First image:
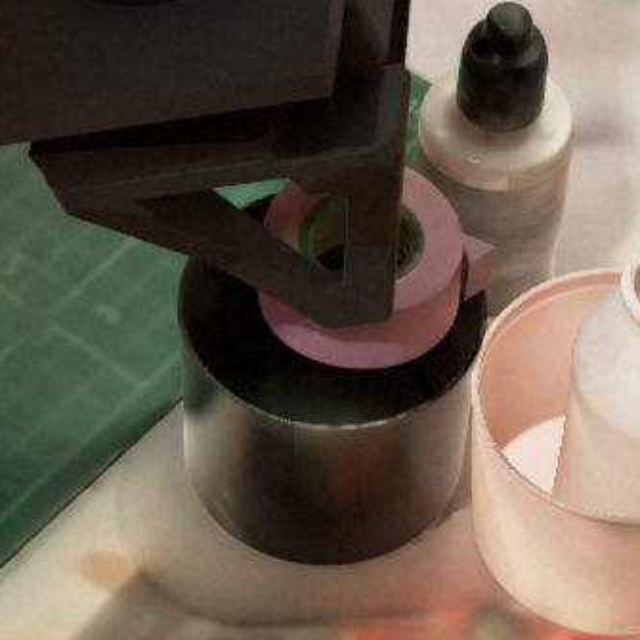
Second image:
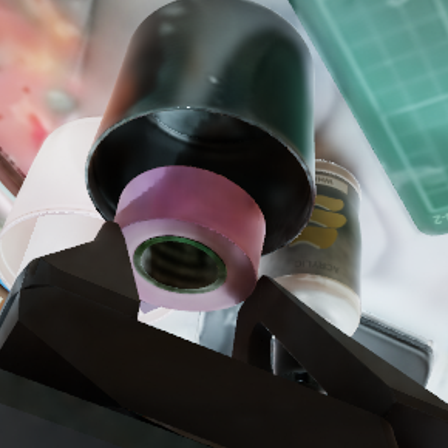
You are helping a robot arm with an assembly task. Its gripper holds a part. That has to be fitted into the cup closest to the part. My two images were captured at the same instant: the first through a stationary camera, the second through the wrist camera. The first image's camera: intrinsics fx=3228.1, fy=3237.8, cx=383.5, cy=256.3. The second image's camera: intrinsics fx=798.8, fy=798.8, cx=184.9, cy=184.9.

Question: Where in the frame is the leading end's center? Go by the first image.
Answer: (358, 289)
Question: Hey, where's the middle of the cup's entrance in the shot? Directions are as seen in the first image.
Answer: (332, 303)
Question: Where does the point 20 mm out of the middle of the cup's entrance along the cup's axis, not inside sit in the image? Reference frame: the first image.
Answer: (336, 242)
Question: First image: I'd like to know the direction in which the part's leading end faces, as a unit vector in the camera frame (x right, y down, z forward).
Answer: [-0.07, 0.61, 0.79]
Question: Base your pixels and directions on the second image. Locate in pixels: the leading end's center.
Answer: (191, 217)
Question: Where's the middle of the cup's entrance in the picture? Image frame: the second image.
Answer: (197, 194)
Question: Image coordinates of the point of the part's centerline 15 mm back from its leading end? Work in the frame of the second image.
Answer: (182, 259)
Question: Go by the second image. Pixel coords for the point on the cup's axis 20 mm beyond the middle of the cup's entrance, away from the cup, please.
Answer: (187, 250)
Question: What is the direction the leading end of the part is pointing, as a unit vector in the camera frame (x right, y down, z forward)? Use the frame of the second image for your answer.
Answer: [0.17, -0.74, 0.66]
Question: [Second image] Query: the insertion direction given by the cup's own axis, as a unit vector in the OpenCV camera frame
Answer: [0.14, -0.73, 0.67]
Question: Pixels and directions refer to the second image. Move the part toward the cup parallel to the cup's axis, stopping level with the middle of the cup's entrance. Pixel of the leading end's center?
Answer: (193, 205)
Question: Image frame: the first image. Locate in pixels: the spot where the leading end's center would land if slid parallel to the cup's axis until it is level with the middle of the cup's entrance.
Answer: (357, 302)
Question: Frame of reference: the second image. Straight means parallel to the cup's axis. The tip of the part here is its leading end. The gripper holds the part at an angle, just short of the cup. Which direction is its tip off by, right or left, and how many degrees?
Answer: Right, 2 degrees
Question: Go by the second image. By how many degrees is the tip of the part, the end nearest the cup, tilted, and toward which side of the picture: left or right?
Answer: 2° to the right
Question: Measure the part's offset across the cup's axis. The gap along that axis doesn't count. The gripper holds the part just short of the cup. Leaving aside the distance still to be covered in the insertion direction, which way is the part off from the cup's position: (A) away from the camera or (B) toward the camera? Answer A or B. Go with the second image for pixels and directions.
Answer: A
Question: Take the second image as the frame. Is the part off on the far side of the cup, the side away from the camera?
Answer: Yes
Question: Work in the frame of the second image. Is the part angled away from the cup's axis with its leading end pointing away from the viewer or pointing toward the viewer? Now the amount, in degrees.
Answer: toward, 1 degree
